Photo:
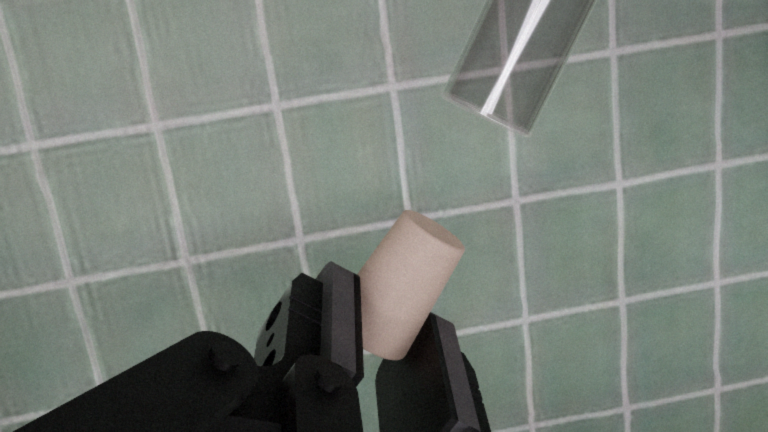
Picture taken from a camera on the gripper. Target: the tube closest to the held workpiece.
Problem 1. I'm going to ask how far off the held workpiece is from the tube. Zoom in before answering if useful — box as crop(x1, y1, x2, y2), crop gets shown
crop(250, 22, 660, 432)
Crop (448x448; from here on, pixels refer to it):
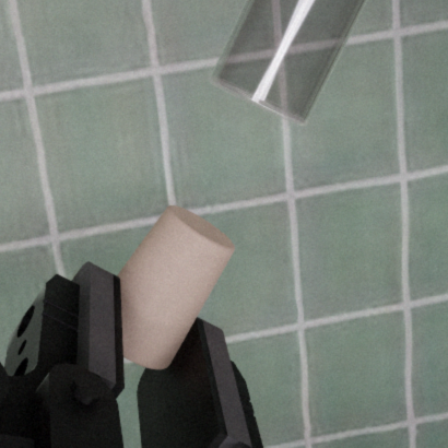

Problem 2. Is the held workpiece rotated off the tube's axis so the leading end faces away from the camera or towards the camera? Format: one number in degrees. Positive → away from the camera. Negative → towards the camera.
0

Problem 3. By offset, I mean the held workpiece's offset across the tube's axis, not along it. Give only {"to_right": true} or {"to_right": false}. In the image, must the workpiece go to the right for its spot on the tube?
{"to_right": false}

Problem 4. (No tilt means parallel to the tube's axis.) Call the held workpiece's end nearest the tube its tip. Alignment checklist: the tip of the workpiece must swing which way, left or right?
left

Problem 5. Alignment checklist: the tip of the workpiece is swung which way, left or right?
right

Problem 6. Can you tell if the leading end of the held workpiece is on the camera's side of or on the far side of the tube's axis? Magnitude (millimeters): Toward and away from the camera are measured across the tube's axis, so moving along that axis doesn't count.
Hard to tell from this view: somewhere between 6 mm to the camera's side and 14 mm to the far side. I'd look again from closer, or from another side.

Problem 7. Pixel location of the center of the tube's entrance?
[256, 103]

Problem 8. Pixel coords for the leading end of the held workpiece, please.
[202, 226]

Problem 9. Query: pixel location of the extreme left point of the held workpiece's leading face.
[168, 204]

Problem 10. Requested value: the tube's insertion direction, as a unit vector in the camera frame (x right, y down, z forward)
[0.41, -0.89, -0.20]

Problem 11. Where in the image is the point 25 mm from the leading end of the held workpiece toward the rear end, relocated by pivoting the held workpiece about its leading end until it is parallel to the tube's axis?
[148, 337]

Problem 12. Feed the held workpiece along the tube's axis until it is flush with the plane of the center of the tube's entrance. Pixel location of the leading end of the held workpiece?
[260, 104]
